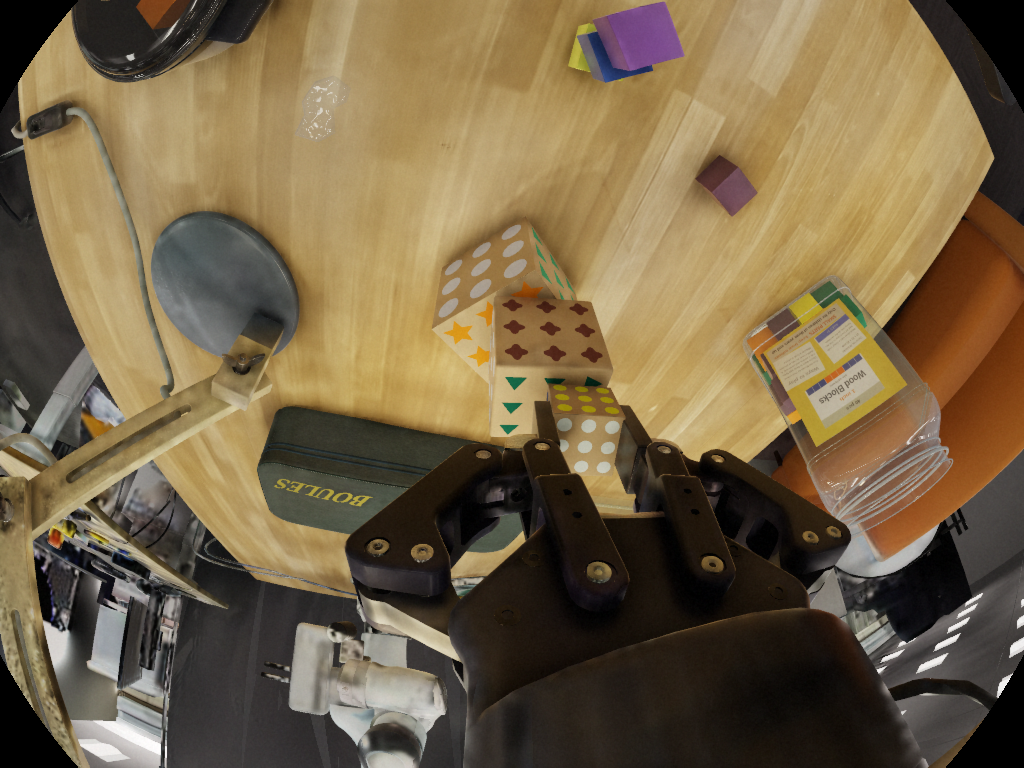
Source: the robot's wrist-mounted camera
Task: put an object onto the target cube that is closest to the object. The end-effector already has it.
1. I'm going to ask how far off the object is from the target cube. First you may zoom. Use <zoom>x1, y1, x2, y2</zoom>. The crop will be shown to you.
<zoom>440, 270, 750, 580</zoom>
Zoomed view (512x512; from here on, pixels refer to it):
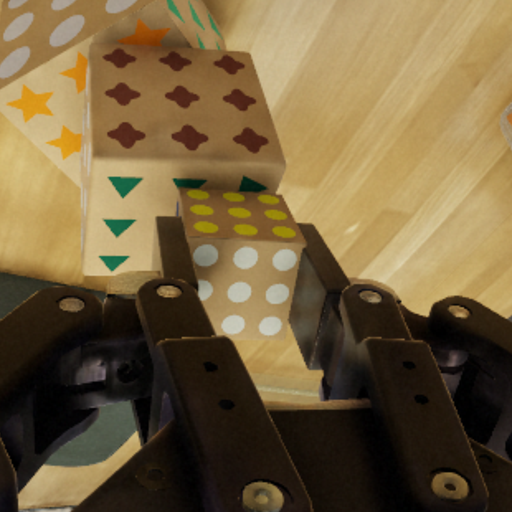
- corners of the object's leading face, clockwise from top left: (178, 186), (281, 193), (264, 283), (167, 278)
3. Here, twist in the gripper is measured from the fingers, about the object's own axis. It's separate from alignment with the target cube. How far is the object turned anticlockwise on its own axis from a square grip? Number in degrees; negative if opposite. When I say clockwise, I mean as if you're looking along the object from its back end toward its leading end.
-1.0
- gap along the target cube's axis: 7.6 mm
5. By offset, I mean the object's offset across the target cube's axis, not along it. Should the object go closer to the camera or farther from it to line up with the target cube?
Farther
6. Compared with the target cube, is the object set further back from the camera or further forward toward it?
Further forward
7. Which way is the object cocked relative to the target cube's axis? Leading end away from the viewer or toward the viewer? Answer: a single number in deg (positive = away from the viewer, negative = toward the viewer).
24.4
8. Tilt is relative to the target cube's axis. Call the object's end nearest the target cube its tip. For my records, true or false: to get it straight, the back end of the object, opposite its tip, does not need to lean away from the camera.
False
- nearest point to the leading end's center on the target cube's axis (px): (180, 247)
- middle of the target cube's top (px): (177, 227)
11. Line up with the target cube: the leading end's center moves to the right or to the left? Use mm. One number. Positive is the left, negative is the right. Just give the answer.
12.6
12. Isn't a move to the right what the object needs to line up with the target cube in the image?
No
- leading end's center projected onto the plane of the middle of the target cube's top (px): (219, 216)
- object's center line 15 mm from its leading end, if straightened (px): (231, 280)
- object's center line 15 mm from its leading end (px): (231, 263)
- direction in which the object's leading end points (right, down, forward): [0.01, -0.39, 0.92]
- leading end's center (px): (223, 237)
